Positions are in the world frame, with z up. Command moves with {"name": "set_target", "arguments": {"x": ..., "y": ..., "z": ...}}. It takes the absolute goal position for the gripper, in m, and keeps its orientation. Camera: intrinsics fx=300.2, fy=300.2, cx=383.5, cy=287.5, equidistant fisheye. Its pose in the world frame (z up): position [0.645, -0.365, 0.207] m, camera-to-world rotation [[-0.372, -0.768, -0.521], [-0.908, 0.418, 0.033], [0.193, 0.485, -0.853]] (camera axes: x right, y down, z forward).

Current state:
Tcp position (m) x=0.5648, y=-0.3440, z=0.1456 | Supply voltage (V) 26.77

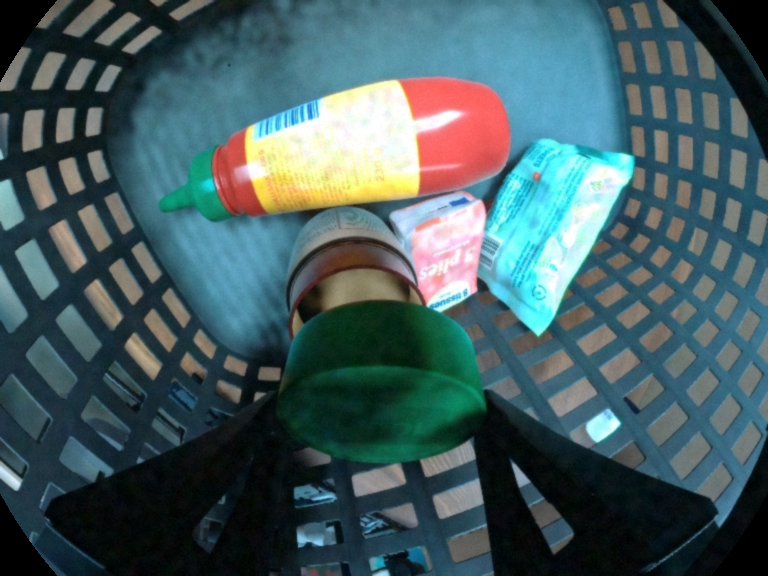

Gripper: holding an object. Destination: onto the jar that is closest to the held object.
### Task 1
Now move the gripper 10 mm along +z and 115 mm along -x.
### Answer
{"name": "set_target", "arguments": {"x": 0.4498, "y": -0.3440, "z": 0.1556}}
